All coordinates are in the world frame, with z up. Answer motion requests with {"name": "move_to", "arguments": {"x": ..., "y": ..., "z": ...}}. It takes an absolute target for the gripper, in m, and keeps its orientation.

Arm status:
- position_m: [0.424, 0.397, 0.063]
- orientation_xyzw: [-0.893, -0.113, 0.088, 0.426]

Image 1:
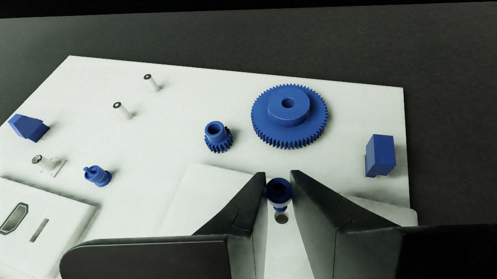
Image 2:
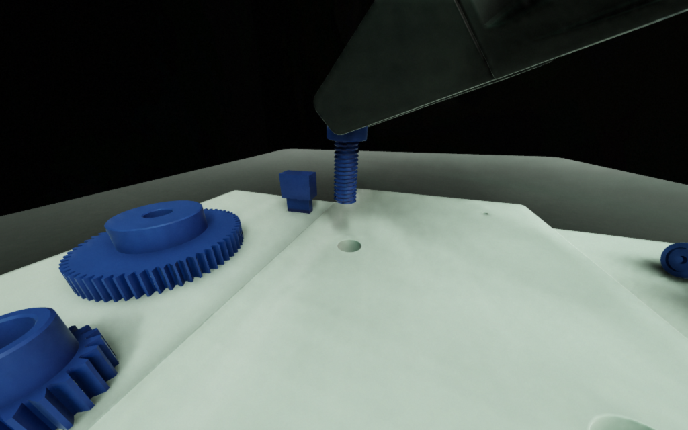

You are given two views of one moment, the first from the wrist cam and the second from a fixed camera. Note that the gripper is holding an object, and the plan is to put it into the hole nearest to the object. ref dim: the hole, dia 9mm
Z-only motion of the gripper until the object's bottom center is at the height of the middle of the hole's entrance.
{"name": "move_to", "arguments": {"x": 0.424, "y": 0.397, "z": 0.044}}

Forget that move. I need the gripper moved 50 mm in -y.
{"name": "move_to", "arguments": {"x": 0.424, "y": 0.347, "z": 0.063}}
